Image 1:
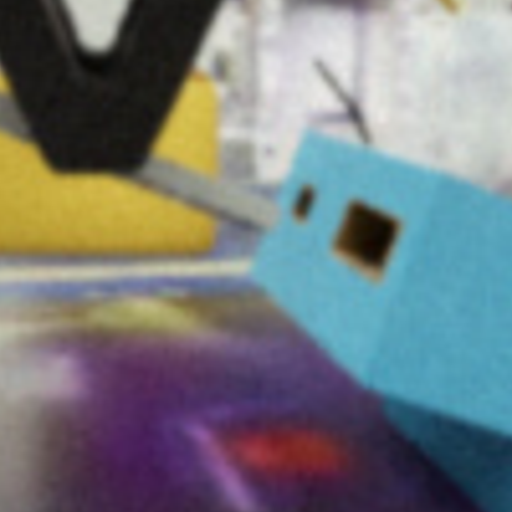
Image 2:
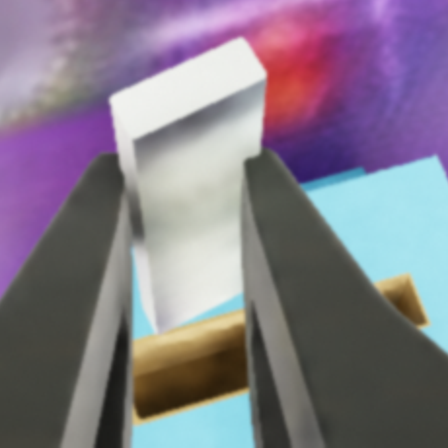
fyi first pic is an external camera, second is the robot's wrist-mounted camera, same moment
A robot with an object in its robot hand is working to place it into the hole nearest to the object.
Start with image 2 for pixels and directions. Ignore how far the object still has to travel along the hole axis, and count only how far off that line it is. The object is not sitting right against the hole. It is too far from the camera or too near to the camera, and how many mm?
Too far from the camera, by 3 mm.

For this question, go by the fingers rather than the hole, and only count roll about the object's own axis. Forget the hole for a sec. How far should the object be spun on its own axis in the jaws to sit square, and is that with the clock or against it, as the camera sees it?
25.7 degrees with the clock

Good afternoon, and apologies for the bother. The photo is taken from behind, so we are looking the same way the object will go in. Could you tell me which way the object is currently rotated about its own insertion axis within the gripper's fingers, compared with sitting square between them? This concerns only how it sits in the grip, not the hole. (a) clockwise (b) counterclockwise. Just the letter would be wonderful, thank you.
b

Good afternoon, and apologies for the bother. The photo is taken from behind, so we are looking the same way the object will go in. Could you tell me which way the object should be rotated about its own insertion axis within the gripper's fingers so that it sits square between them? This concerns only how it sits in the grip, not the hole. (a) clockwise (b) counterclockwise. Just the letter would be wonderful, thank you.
a

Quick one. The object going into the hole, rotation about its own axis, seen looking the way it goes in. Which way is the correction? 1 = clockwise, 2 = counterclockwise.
1

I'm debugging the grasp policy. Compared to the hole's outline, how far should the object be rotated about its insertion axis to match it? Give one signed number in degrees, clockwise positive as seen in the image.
11.5°

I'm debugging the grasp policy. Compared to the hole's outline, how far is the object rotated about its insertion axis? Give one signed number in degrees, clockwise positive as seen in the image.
-11.5°

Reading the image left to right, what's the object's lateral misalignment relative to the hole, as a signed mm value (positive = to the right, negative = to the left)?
+1 mm

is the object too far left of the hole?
no

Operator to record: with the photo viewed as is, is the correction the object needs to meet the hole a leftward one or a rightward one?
Leftward
